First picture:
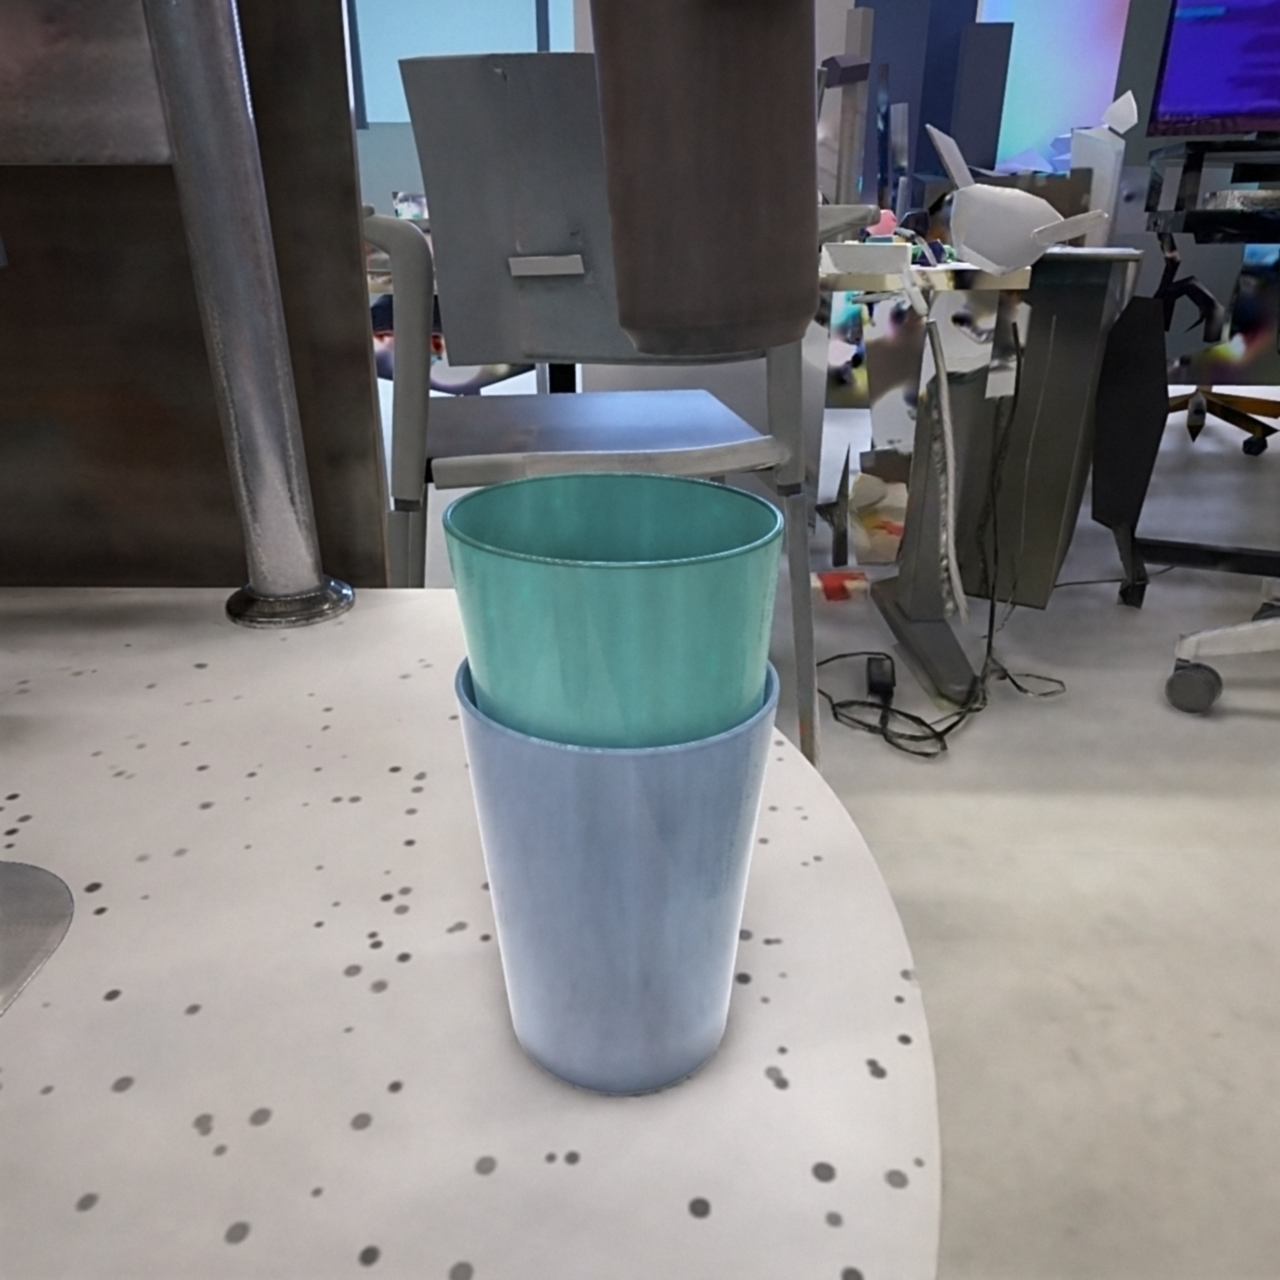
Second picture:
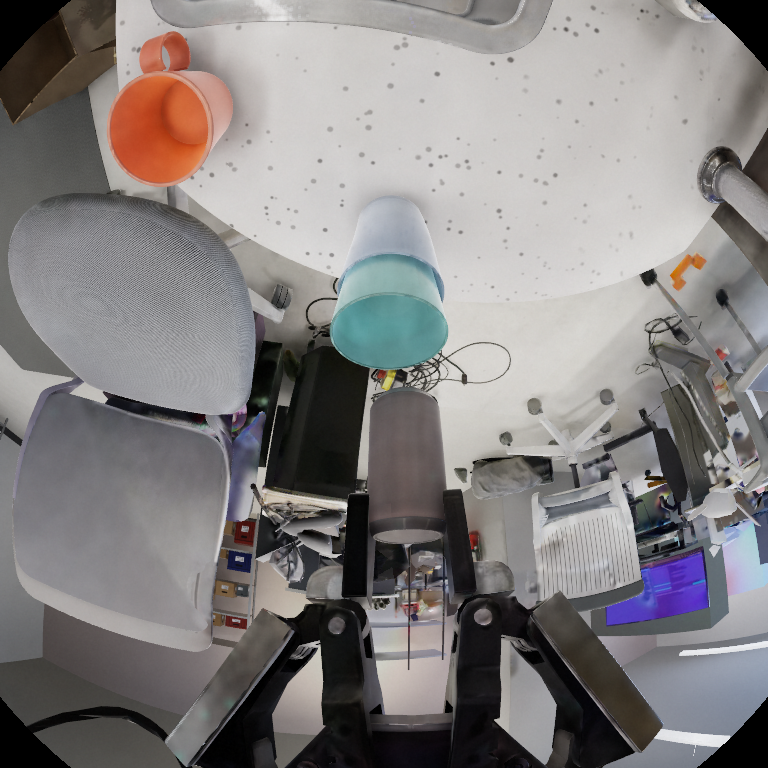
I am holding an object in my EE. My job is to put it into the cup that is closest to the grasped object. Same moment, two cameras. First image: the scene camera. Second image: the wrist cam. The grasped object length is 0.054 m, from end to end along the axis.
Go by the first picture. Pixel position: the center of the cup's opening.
[614, 513]

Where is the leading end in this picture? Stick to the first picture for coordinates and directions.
[719, 342]

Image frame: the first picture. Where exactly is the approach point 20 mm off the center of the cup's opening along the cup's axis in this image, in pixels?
[613, 367]

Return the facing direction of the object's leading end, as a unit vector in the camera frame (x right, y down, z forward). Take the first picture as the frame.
[0.09, 0.91, 0.40]

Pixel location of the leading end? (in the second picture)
[404, 404]

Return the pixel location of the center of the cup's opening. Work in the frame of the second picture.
[389, 336]

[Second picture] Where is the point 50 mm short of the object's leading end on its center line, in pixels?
[407, 526]

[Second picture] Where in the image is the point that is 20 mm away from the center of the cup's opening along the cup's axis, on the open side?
[388, 377]

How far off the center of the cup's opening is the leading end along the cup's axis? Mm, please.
22.2 mm

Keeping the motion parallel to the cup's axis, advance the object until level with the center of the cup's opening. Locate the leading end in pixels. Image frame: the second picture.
[403, 360]

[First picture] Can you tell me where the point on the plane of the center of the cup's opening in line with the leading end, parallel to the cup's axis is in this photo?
[714, 496]

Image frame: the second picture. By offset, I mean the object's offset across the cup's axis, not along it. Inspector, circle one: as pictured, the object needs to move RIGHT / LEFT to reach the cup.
Left

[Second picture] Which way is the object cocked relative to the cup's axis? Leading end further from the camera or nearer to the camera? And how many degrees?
Further, 5°

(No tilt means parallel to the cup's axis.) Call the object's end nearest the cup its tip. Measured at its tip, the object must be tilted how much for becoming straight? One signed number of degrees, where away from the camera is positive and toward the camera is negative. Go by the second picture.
-5°

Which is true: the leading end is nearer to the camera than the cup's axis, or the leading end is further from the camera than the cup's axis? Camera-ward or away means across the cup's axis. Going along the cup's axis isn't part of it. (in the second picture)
Further

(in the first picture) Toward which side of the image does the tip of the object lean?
Right

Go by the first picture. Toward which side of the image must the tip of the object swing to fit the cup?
Left
